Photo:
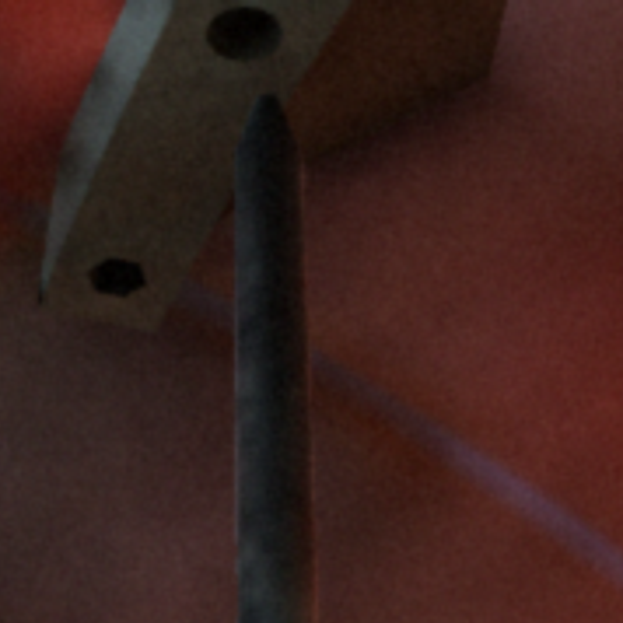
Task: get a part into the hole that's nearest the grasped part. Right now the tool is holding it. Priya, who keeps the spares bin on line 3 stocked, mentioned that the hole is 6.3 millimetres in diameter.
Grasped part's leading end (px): (267, 100)
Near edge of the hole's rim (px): (244, 6)
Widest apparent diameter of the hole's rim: 76 px
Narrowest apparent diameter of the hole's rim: 54 px
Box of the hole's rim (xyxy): [206, 7, 282, 61]
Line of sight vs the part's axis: 41 degrees
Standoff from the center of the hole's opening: 3.2 mm
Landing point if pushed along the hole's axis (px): (267, 83)
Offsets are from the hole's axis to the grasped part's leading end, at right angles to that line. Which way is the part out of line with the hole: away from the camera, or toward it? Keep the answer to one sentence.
It is out of line away from the camera.
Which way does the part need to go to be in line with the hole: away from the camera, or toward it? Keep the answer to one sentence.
It needs to go toward the camera.
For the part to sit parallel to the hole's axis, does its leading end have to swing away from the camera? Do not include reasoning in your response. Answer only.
Yes
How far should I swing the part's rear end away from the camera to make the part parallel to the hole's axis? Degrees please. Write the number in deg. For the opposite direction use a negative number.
-8
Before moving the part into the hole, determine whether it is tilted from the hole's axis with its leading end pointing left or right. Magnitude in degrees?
0 degrees
